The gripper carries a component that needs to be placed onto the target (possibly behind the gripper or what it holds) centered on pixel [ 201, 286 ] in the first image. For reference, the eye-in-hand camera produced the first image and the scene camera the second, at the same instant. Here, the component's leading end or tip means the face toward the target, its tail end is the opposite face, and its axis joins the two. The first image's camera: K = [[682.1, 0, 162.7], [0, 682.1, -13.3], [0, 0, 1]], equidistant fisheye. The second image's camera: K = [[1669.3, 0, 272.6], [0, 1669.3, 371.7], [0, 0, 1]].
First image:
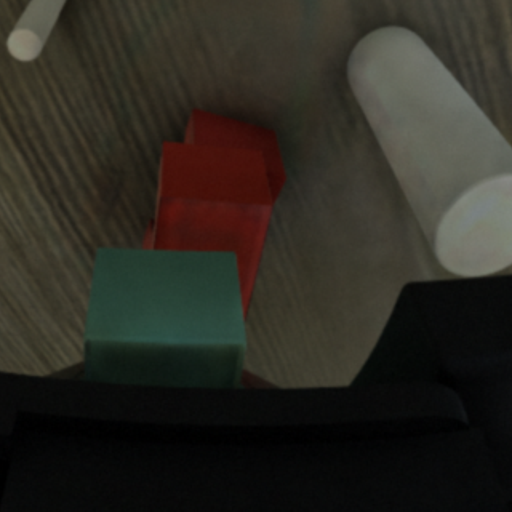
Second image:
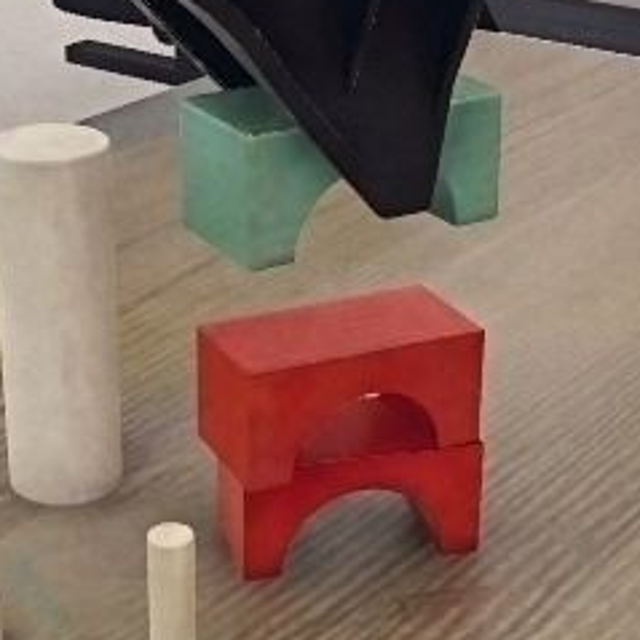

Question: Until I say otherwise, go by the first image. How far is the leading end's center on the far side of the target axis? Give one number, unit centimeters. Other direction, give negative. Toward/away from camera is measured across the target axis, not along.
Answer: -0.8

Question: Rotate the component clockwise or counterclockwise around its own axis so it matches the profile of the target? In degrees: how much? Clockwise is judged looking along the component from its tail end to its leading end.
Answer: 4 deg clockwise

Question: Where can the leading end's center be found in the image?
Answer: x=161, y=343

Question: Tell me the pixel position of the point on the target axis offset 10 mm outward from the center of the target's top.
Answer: x=202, y=310

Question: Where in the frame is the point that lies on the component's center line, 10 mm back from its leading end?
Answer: x=161, y=374

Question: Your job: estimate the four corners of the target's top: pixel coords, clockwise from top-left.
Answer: x=159, y=196, x=275, y=205, x=237, y=358, x=138, y=351

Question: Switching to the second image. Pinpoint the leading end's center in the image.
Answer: x=341, y=223

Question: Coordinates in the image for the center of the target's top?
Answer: x=341, y=326

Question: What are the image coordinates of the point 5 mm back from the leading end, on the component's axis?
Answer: x=341, y=201

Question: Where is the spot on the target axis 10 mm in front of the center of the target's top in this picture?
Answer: x=342, y=285

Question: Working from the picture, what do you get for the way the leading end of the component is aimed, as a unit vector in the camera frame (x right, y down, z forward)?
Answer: [0.01, 0.90, 0.43]

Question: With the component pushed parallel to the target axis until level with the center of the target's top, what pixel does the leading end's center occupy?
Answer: x=337, y=350

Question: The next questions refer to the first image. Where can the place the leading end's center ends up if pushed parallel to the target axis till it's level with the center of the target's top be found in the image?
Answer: x=164, y=265
